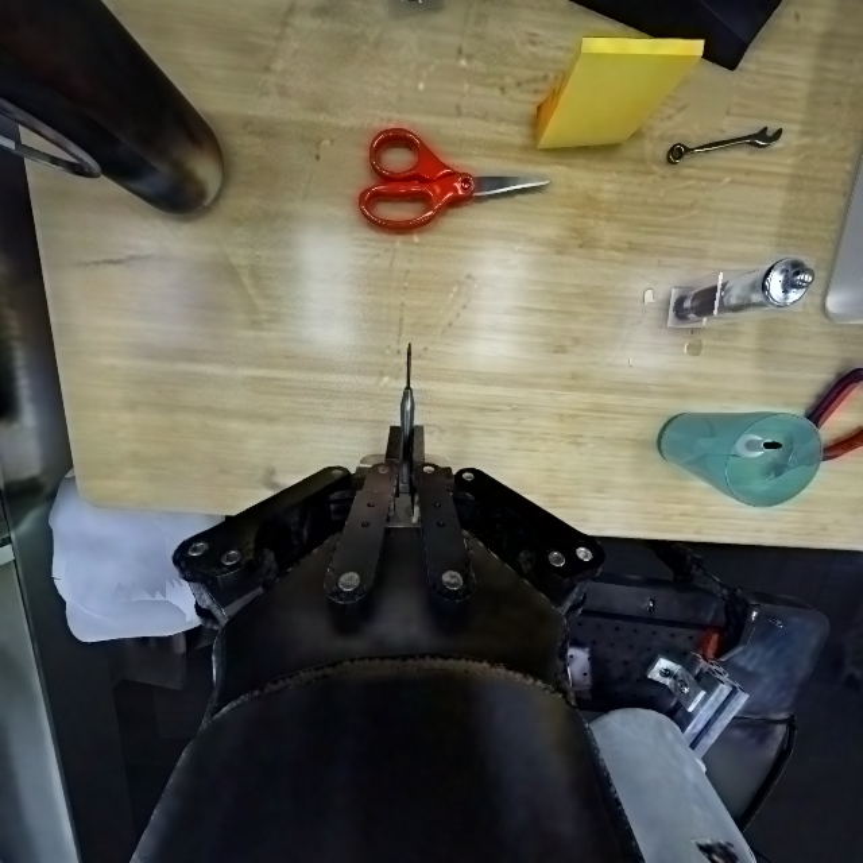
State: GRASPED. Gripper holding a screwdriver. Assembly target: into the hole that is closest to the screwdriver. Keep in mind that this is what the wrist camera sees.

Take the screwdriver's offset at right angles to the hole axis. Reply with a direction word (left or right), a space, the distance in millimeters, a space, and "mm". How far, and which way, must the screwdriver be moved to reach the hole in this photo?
right 4.8 mm
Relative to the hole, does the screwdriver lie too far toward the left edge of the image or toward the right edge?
It lies too far toward the left edge.
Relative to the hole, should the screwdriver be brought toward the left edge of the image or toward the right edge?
It should be brought toward the right edge.
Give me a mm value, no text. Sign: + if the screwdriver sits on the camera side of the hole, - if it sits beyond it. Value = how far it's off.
7.8
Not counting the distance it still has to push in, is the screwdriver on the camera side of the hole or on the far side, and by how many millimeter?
On the camera side, 7.8 mm.
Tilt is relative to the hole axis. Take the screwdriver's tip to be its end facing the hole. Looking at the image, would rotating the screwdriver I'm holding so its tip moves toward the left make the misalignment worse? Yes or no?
Yes
